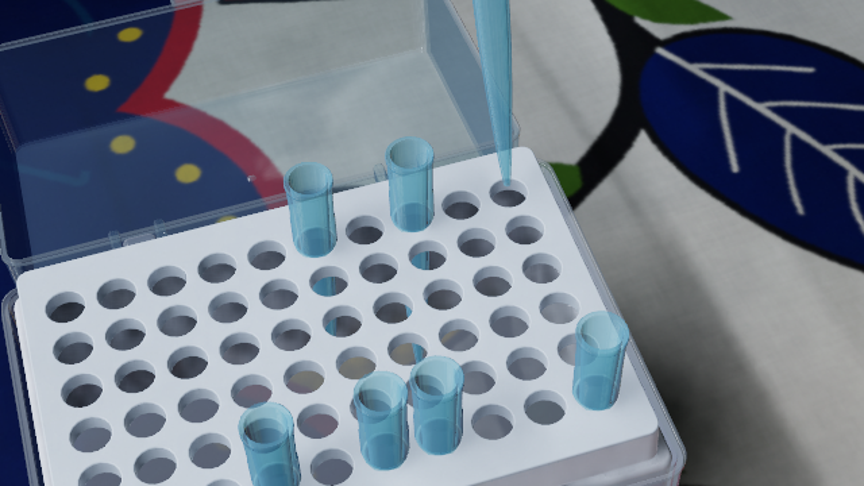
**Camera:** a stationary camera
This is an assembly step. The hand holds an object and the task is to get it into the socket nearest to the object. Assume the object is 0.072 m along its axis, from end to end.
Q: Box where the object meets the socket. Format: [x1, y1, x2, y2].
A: [420, 70, 580, 230]
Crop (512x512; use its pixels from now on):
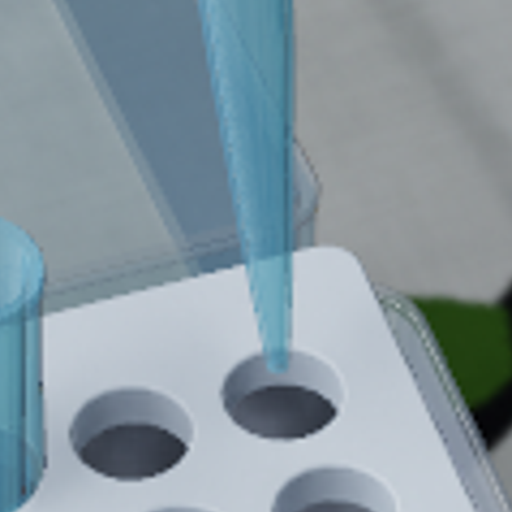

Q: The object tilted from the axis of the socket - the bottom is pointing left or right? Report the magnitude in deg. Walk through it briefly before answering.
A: Bottom at (278, 366)
20 mm back along its center line: (257, 128)
If it were straight, that would be at (277, 154)
The difference has a component of 19.6 px left
At about 15.97 px/mm, that's 19.6 / 15.97 = 1.2 mm
Its tail end leans asin(1.2 / 20) = 3° that way, so its bottom points right
Answer: right, 3°

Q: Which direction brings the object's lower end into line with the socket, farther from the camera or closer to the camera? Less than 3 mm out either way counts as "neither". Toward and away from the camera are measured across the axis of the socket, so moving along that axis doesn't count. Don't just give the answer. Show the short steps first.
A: Bottom at (278, 366), socket at (283, 392)
Gap along the axis ≈ 2.9 mm
Pushed straight in, it lands at (278, 395)
Its miss has a component of 2.3 px closer to the camera
Scale that way ≈ 11.59 px/mm
Offset = 2.3 / 11.59 = 0.2 mm
Answer: neither

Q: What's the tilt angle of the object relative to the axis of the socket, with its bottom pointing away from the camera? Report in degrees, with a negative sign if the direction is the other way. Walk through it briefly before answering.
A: Bottom at (278, 366)
20 mm back along its center line: (257, 128)
If it were straight, that would be at (277, 154)
The difference has a component of 28.4 px farther from the camera
At about 11.71 px/mm, that's 28.4 / 11.71 = 2.4 mm
Its tail end leans asin(2.4 / 20) = 7° that way, so its bottom points closer to the camera
Answer: -7

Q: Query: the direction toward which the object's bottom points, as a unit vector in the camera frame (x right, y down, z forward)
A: [0.10, 0.72, 0.69]

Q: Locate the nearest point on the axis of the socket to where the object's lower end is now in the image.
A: (283, 363)

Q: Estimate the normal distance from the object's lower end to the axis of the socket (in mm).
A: 0.4 mm
